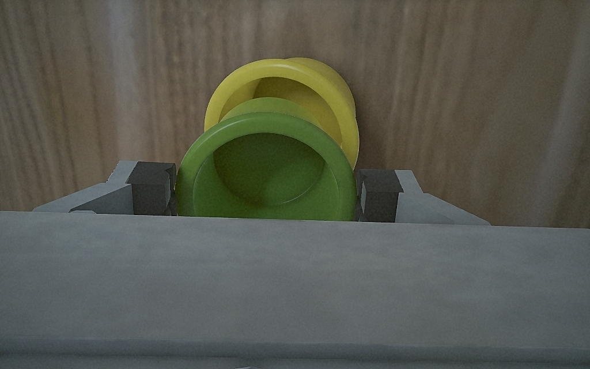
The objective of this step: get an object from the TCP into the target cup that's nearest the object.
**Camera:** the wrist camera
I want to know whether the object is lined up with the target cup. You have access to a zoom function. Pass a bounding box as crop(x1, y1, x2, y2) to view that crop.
crop(190, 40, 410, 260)
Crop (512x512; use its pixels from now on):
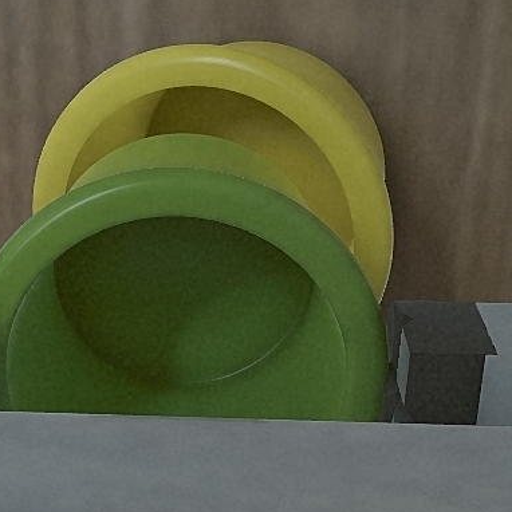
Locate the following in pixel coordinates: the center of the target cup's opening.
[204, 235]
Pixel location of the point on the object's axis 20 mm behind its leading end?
[180, 322]
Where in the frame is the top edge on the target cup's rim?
[202, 85]
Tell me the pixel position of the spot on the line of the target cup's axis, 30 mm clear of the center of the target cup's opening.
[141, 313]
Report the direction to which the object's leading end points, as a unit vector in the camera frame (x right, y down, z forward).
[-0.01, -0.42, 0.91]
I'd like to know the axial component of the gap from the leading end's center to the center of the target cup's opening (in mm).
7.7
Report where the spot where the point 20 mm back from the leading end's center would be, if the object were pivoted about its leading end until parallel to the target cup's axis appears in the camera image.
[141, 318]
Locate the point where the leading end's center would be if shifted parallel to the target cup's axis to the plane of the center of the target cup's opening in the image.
[199, 246]
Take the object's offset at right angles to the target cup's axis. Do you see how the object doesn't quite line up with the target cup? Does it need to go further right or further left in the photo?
It needs to go further right.
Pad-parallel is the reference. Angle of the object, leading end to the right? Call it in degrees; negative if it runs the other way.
1
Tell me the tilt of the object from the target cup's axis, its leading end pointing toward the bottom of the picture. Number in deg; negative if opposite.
-1
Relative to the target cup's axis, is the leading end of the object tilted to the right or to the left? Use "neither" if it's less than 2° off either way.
Left
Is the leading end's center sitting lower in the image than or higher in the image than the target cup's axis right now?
Lower
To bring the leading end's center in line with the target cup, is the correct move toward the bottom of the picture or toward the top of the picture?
Up
